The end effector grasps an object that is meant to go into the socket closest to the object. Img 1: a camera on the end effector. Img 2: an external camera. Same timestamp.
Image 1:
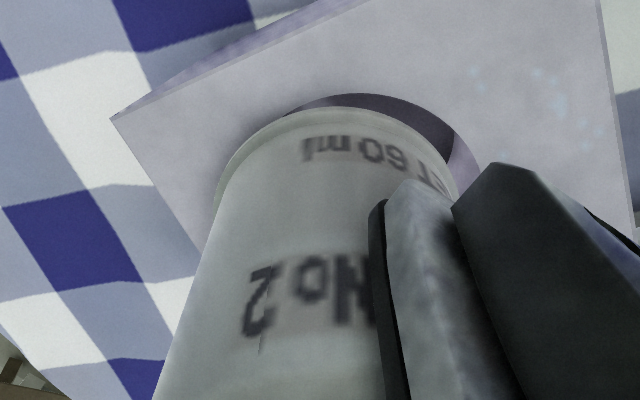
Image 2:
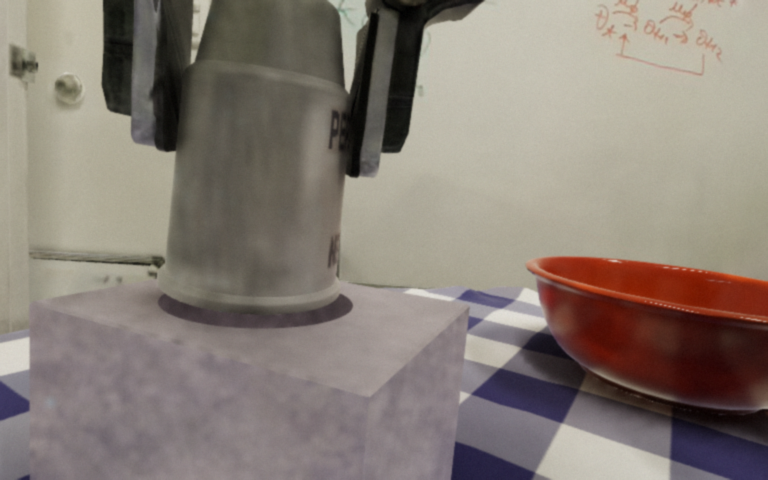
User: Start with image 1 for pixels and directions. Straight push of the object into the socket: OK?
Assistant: No. Swing the object's tail end 5 degrees left, pivoting on its leading end. Shift the object 4.0 mm right. Then push it straight in.
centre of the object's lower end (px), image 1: [335, 222]
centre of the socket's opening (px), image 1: [357, 213]
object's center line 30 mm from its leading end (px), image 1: [338, 345]
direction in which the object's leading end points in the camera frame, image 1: [0.02, -0.50, 0.87]
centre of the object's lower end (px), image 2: [253, 283]
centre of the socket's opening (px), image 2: [260, 299]
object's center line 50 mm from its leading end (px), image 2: [271, 87]
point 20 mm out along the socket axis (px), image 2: [264, 222]
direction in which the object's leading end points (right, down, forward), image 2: [-0.14, 0.97, 0.19]
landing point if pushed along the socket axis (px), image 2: [252, 295]
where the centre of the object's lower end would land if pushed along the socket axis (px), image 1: [337, 213]
